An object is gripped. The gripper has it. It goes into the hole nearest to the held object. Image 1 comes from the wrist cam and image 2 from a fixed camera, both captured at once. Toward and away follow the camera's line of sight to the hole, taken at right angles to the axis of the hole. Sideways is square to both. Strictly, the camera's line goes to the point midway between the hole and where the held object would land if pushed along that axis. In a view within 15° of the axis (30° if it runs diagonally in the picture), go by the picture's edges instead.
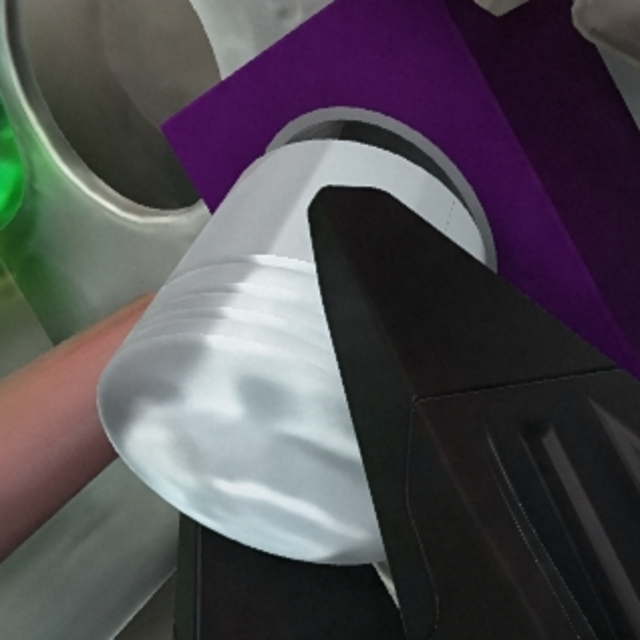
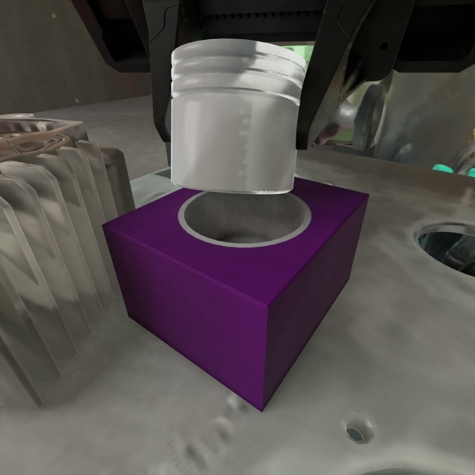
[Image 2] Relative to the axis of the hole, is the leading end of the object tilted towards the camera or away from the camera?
Towards
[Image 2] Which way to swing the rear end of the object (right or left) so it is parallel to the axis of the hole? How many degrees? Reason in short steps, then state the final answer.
Leading end at (232, 186)
30 mm back along its center line: (237, 99)
If it were straight, that would be at (230, 99)
The difference has a component of 6.6 px right
At about 2.99 px/mm, that's 6.6 / 2.99 = 2.2 mm
Its rear end leans asin(2.2 / 30) = 4° that way, so its leading end points left
Final answer: Left, 4°
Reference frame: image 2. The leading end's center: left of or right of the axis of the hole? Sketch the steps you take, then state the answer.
Leading end at (232, 186), hole at (244, 210)
Gap along the axis ≈ 9.0 mm
Pushed straight in, it lands at (232, 208)
Its miss has a component of 11.5 px left
Scale that way ≈ 2.58 px/mm
Offset = 11.5 / 2.58 = 4.5 mm
Final answer: Left
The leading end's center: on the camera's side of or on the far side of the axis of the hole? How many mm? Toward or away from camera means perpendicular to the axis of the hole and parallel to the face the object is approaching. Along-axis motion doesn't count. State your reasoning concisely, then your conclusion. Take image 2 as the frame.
Image 2: leading end at (232, 186), hole at (244, 210)
Image 1: leading end at (353, 250), hole at (365, 240)
Let g be the gap along the axis, d the offset away from image 2's camera, and s the offset to the right in image 2
s ≈ -4.5 mm
In image 2 it looks 8.8 mm out along the axis: 0.89 g + 0.46 d + 0.01 s = 8.8
In image 1 it looks 0.0 mm across the axis (down is positive): 0.92 d + 0.39 s = 0.0
Solving: g = 9.0 mm, d = 1.9 mm
Final answer: Far side, 1.9 mm
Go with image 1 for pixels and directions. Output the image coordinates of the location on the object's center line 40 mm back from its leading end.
(264, 454)
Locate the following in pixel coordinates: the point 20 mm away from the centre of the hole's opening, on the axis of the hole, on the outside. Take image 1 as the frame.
(300, 295)
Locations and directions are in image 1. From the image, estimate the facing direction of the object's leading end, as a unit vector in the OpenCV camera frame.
[0.27, -0.57, 0.77]
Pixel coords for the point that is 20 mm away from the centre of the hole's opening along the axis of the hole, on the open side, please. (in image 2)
(244, 159)
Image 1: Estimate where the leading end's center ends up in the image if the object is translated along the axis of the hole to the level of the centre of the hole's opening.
(380, 227)
